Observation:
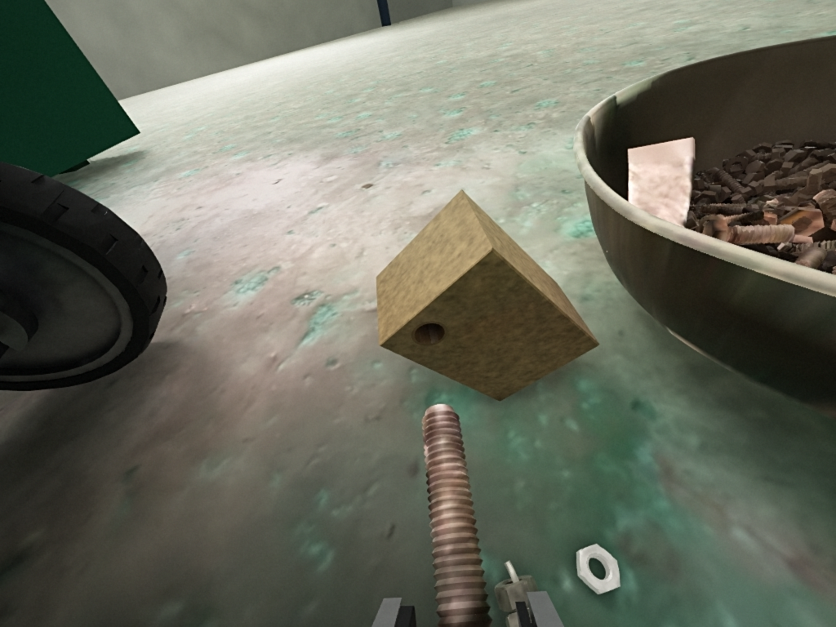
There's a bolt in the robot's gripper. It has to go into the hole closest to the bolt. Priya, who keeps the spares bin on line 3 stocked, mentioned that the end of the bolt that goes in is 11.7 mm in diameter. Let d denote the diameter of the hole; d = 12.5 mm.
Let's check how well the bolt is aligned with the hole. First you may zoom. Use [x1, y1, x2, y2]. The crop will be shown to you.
[280, 180, 670, 570]
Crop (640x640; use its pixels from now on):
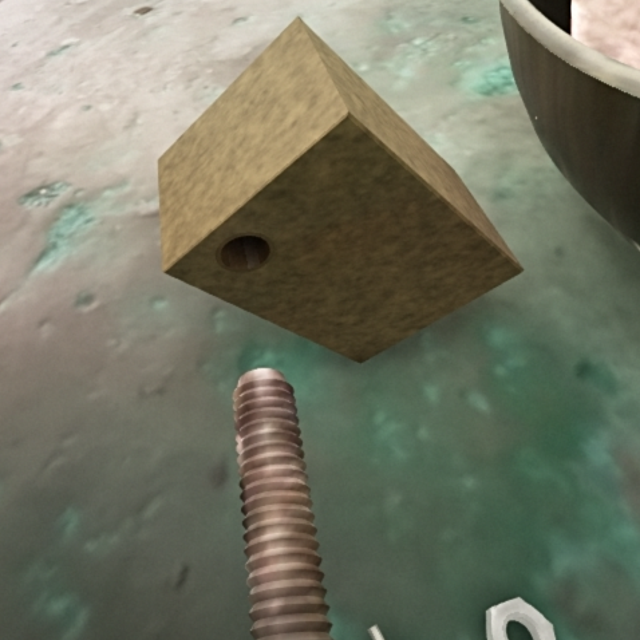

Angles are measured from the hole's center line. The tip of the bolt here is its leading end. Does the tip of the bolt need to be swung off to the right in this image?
No.

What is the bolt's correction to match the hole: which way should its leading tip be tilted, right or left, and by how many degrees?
Left, 3.4 degrees

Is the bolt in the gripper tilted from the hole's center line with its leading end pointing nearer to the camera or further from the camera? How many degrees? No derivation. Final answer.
0.8° further

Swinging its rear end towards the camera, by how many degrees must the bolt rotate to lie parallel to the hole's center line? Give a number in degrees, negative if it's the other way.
-0.8

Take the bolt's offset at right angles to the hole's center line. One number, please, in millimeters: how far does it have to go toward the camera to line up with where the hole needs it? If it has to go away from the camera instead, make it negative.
-3.8 mm

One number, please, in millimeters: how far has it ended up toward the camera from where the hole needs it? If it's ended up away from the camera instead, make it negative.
+3.8 mm

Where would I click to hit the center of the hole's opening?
(245, 253)

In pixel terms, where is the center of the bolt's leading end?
(261, 380)

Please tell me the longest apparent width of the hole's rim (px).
51

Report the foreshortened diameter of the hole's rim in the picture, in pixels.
33

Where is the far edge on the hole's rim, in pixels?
(248, 268)

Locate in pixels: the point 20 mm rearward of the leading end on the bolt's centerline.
(274, 491)

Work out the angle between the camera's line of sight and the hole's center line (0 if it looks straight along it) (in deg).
49.1

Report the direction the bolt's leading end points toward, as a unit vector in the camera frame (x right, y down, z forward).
[-0.06, -0.70, 0.71]

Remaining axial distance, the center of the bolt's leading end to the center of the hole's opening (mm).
36.0 mm

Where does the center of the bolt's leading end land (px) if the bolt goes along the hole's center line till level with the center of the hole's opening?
(236, 244)
